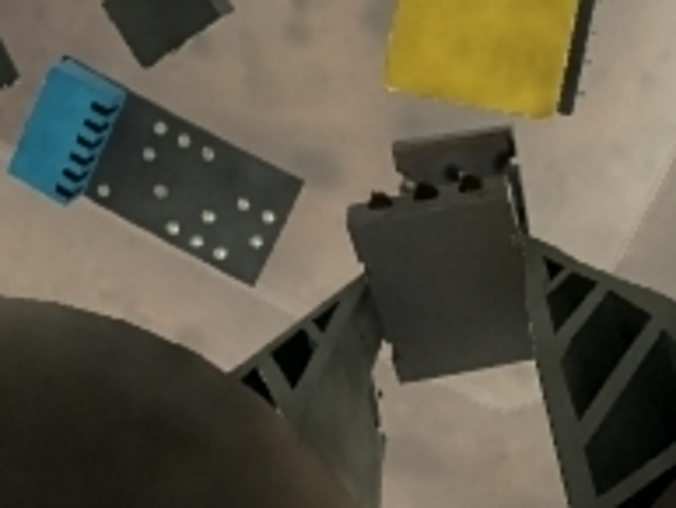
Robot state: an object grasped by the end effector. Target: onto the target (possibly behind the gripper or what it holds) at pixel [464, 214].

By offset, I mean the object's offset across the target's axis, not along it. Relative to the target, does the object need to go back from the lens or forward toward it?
Back from the lens, 5 mm.
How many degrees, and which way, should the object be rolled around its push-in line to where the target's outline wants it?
3.7° clockwise.
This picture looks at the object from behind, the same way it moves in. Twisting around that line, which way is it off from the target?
Counterclockwise.
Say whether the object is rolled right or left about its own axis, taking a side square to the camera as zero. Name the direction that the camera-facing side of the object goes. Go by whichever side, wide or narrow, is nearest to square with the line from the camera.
Left
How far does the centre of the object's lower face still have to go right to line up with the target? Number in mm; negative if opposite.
0
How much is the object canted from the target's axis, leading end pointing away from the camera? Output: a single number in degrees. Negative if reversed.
-14.5
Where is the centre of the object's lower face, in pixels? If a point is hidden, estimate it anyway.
(451, 272)
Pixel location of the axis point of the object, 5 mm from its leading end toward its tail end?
(451, 295)
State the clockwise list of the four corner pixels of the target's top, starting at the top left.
(389, 145), (513, 128), (537, 280), (416, 296)
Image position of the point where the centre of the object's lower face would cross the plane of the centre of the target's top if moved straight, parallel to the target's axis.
(473, 183)
